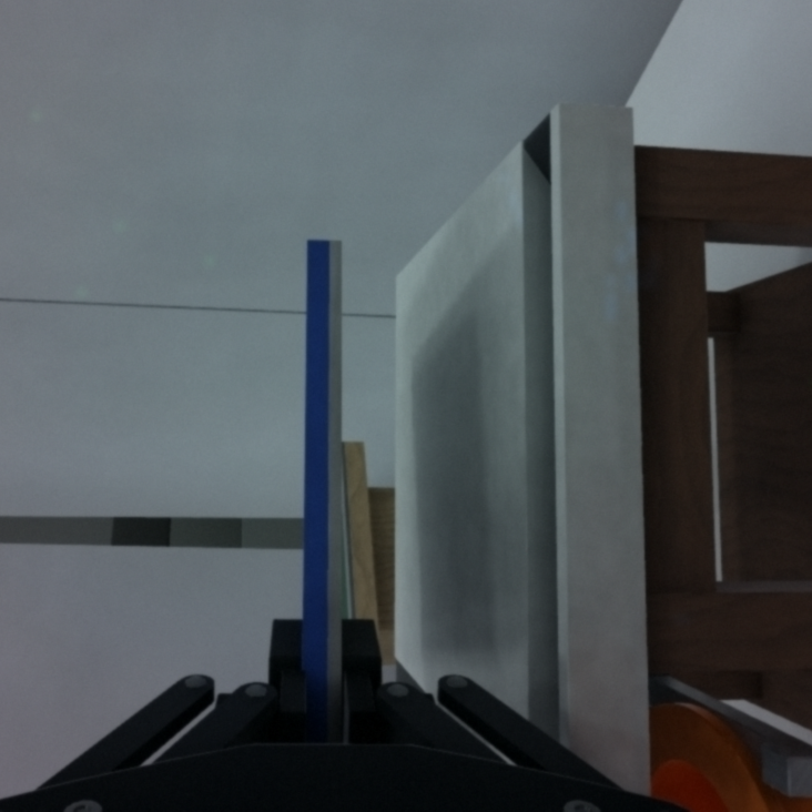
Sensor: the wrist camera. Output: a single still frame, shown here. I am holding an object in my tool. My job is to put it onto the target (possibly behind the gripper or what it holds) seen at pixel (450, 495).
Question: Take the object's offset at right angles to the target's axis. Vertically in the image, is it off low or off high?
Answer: Low

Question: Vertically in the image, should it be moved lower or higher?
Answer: Higher

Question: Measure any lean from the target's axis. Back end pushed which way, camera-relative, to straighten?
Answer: Toward the camera.

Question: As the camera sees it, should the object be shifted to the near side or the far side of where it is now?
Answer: the far side

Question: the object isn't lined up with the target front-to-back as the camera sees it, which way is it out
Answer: forward, toward the camera
